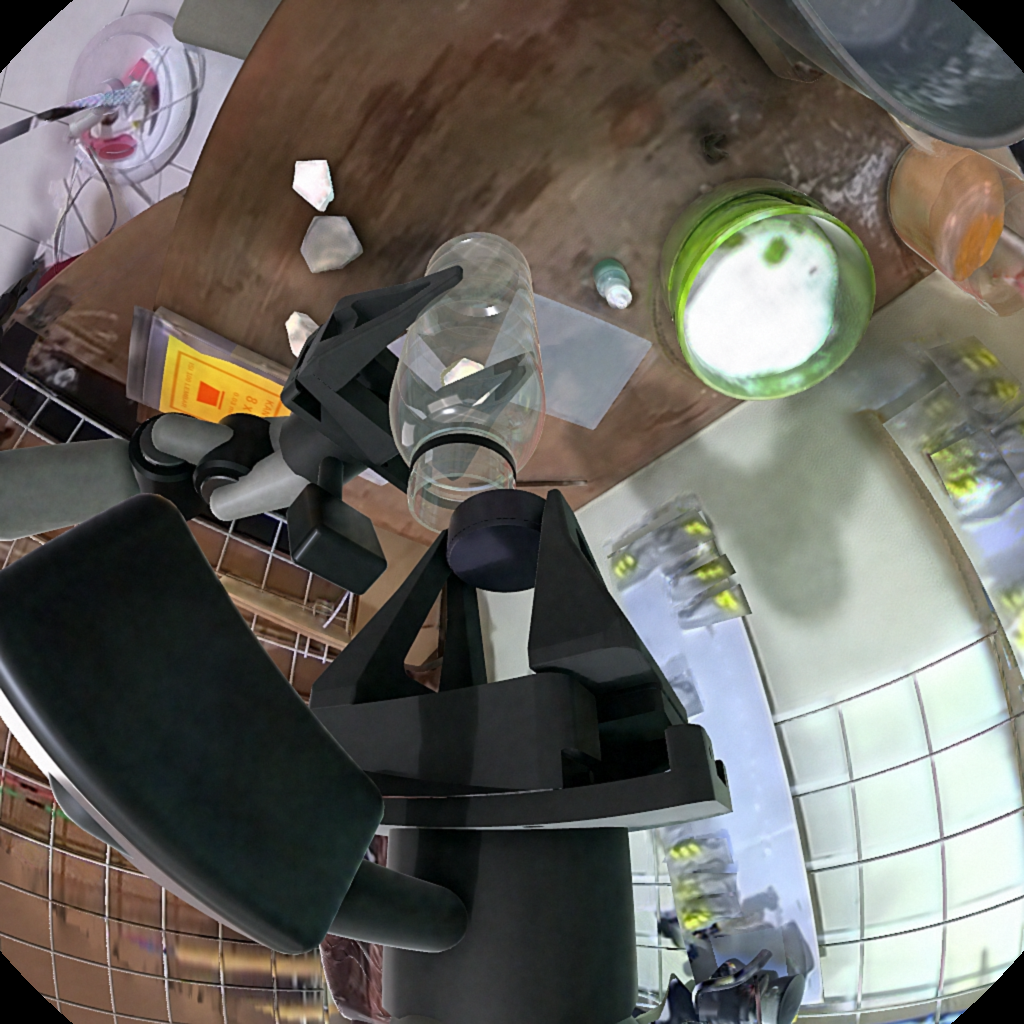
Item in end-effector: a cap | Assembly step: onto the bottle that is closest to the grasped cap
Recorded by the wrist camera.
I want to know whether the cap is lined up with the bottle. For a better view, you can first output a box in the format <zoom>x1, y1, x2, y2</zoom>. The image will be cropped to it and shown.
<zoom>290, 330, 630, 670</zoom>
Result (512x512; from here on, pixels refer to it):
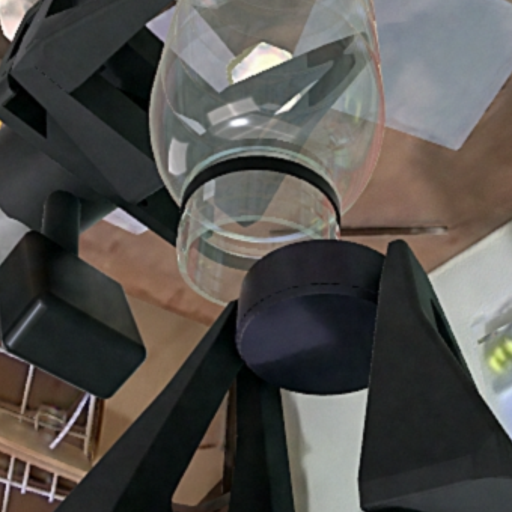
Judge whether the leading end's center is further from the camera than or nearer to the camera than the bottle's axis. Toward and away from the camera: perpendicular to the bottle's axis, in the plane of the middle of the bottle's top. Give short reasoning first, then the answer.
Leading end at (324, 300), bottle at (257, 268)
Gap along the axis ≈ 6.2 mm
Pushed straight on, it lands at (324, 277)
Its miss has a component of 7.6 px further from the camera
Scale that way ≈ 2.57 px/mm
Offset = 7.6 / 2.57 = 3.0 mm
=> Further
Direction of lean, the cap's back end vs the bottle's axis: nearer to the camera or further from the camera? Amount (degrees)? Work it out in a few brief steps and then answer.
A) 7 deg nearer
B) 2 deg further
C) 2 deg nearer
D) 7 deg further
If it were straight, the cap would be seen about 56° from end-on
It's seen about 49° from end-on
Its back end leans 56 - 49 = 7° nearer to the camera, so its leading end points further from the camera
=> A
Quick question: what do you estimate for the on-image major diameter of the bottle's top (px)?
159 px
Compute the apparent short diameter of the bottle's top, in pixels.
94 px
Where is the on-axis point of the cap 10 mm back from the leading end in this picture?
(324, 334)
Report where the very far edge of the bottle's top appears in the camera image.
(258, 312)
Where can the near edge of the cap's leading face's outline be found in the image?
(329, 238)
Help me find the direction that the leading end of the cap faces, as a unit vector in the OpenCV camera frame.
[-0.02, -0.73, 0.68]
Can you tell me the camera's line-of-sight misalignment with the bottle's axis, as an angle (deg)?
54 deg
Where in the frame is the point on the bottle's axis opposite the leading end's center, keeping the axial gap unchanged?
(255, 290)
